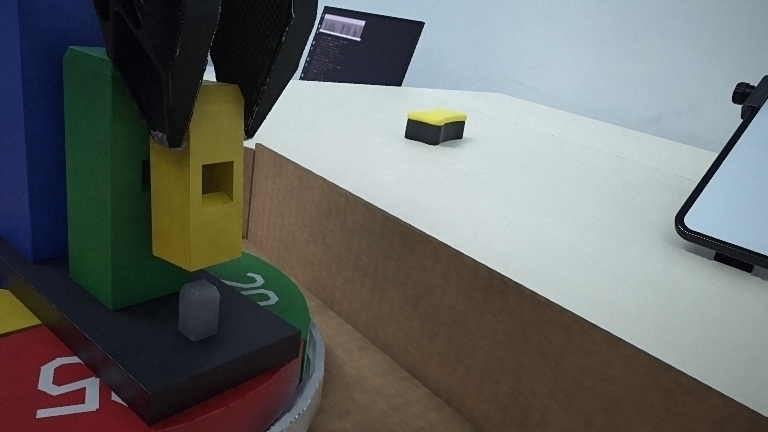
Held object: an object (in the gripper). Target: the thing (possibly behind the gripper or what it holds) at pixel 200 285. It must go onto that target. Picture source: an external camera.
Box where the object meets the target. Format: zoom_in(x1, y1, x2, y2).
zoom_in(80, 110, 310, 340)
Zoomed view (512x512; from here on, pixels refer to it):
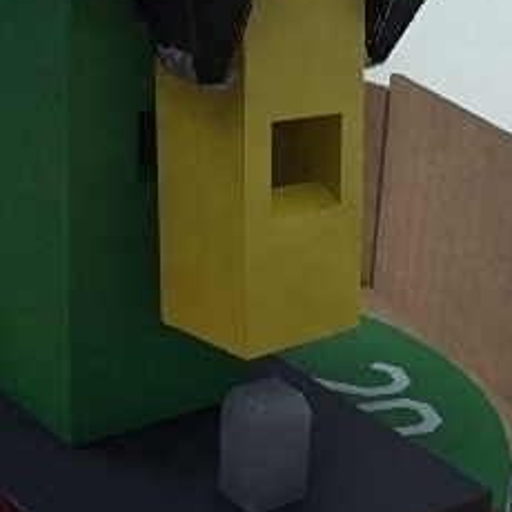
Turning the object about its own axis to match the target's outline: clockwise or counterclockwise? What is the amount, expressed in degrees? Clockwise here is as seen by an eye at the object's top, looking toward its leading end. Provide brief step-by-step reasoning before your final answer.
Across its leading end, its midline runs from [201, 341] to [317, 310]
Matched to the target, that would run from [199, 340] to [319, 311]
So it's rolled about 3° counterclockwise
So: Clockwise, 3°
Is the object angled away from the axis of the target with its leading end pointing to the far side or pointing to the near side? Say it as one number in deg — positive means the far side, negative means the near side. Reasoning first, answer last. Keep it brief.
If it were straight, the object would be seen about 66° from end-on
It's seen about 69° from end-on
Its top leans 69 - 66 = 3° to the far side, so its leading end points to the near side
So: -3
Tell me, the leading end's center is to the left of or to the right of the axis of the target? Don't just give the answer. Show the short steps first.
Leading end at [262, 325], target at [267, 389]
Gap along the axis ≈ 5.7 mm
Pushed straight on, it lands at [259, 375]
Its miss has a component of 8.6 px left
Scale that way ≈ 10.22 px/mm
Offset = 8.6 / 10.22 = 0.8 mm
So: Left
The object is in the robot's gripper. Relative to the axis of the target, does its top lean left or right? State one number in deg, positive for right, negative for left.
-3
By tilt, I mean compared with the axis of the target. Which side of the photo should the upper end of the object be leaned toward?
The right.
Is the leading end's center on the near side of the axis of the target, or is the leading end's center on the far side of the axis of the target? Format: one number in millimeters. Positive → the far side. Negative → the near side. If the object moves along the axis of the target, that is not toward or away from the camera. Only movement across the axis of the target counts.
3.1
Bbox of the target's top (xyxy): [226, 372, 308, 408]
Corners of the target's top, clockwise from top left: [226, 385], [275, 372], [308, 393], [259, 408]
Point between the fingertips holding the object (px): [282, 74]
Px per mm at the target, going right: 10.3
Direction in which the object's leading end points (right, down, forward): [-0.08, 0.96, 0.28]
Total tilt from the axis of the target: 4°
